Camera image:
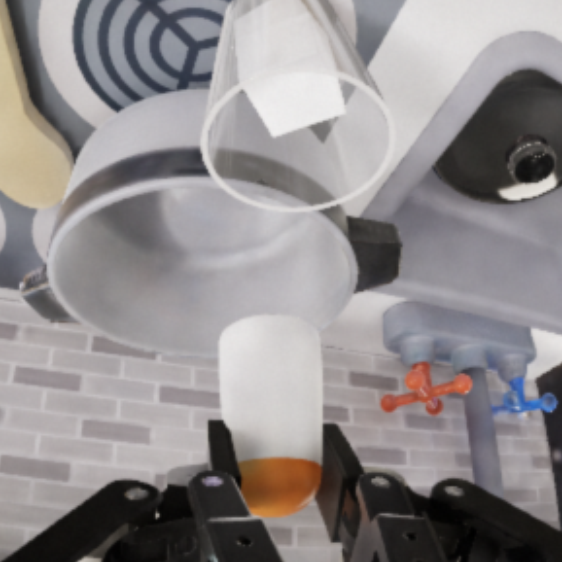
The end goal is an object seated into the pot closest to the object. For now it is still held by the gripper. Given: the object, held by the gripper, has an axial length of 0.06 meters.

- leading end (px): (269, 338)
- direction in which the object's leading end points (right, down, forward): [0.03, -0.88, 0.47]
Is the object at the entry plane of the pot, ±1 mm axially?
no
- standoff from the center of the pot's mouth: 31.7 mm
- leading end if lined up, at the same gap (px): (199, 363)
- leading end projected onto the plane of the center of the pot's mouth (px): (266, 262)
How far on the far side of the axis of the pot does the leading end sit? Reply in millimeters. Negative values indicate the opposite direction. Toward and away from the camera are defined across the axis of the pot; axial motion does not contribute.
-19.5
